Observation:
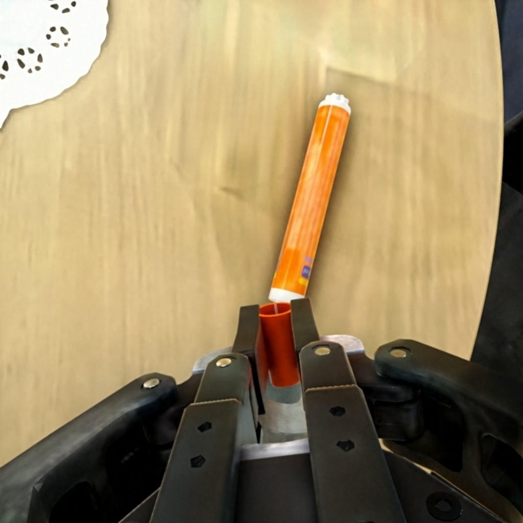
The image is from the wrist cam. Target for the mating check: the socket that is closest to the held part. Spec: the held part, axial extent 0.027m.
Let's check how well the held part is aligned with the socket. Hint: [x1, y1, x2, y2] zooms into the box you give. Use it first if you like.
[170, 300, 350, 480]
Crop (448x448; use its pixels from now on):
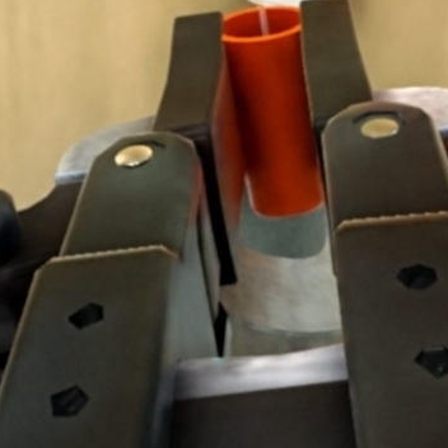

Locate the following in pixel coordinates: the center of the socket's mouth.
x=276, y=218

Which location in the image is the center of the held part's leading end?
x=287, y=200

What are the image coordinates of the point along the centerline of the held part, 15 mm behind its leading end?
x=273, y=104

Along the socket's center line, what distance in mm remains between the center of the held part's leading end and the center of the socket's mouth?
5.3 mm

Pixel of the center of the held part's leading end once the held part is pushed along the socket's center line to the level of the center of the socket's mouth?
x=278, y=226

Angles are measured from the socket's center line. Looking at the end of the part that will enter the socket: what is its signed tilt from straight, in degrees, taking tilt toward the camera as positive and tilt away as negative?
11°

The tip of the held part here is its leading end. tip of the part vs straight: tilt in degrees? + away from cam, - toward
-11°

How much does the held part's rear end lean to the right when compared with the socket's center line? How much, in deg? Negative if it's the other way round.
-24

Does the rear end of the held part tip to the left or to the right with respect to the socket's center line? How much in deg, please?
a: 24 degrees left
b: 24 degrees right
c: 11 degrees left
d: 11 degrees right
a

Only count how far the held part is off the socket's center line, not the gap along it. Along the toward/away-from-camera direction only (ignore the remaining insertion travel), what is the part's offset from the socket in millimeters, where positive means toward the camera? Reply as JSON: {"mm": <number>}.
{"mm": 1.6}

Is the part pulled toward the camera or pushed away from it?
pulled
